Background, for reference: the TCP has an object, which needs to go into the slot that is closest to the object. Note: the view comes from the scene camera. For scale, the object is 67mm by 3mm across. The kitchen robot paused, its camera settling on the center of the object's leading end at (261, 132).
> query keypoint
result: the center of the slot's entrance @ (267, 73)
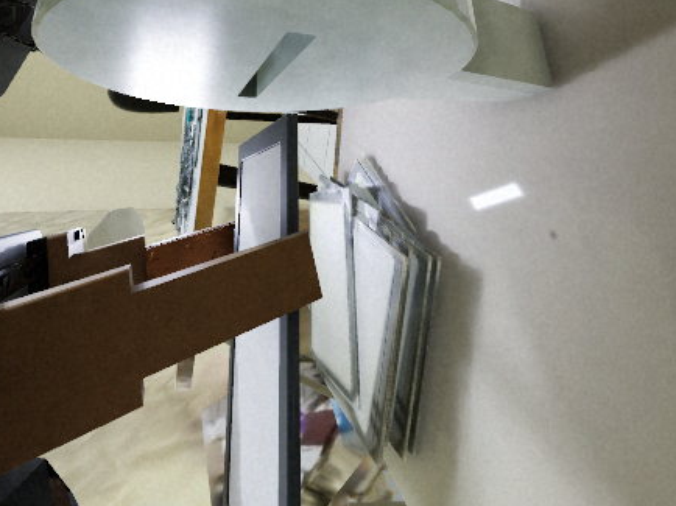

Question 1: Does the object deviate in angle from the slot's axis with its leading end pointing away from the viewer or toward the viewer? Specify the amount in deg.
1° away
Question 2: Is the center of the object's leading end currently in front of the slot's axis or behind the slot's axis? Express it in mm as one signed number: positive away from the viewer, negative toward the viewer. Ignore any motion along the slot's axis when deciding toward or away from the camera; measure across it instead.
5.5
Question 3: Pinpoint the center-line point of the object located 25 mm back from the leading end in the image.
(259, 212)
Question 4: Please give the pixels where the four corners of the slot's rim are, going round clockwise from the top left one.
(287, 31), (317, 35), (256, 98), (236, 96)
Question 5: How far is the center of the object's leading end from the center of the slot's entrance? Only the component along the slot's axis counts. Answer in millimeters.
19.3 mm
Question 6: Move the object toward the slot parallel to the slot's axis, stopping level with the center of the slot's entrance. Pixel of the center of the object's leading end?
(263, 77)
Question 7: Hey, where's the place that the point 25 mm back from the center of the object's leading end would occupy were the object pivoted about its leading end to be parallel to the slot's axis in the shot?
(259, 212)
